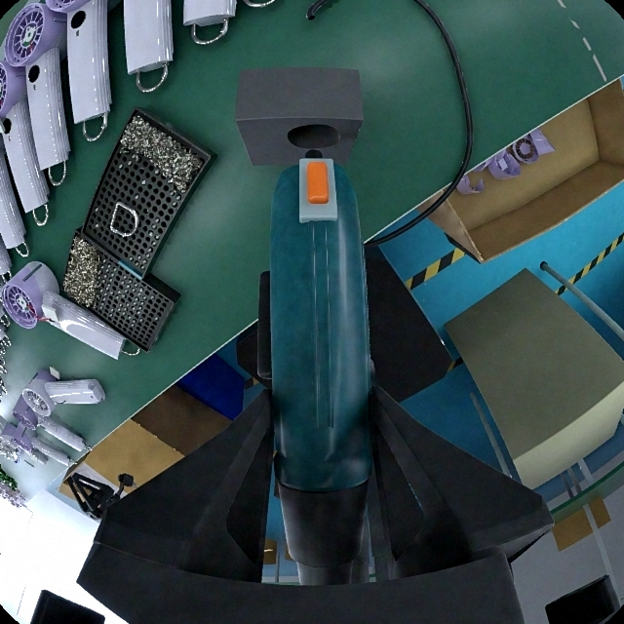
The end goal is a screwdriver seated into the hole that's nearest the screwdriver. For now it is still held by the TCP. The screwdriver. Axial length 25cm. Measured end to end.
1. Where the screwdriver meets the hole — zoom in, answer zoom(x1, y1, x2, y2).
zoom(190, 90, 460, 360)
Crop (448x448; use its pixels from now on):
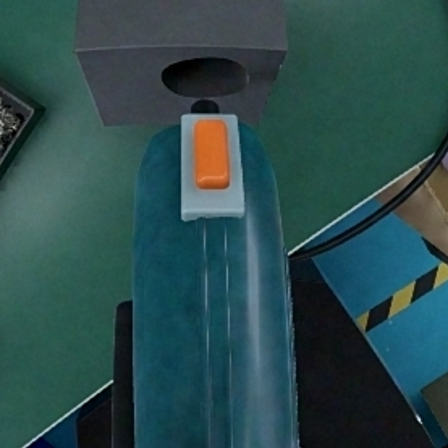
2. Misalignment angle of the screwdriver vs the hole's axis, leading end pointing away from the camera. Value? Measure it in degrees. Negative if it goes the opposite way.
+20
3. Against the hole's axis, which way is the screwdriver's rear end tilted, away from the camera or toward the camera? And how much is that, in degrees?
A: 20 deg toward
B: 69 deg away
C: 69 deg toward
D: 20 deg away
A
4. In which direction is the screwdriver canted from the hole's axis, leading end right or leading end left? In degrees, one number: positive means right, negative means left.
-1
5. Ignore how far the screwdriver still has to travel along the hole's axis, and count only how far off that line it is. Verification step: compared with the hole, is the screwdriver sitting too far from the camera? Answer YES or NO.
YES
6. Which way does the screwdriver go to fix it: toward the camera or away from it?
Toward the camera, 1.7 mm.
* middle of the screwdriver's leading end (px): (204, 108)
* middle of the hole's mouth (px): (205, 79)
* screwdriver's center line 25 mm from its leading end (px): (207, 167)
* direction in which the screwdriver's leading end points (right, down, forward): [-0.02, -0.96, 0.27]
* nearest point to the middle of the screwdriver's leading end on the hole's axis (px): (206, 106)
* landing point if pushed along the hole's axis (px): (204, 81)
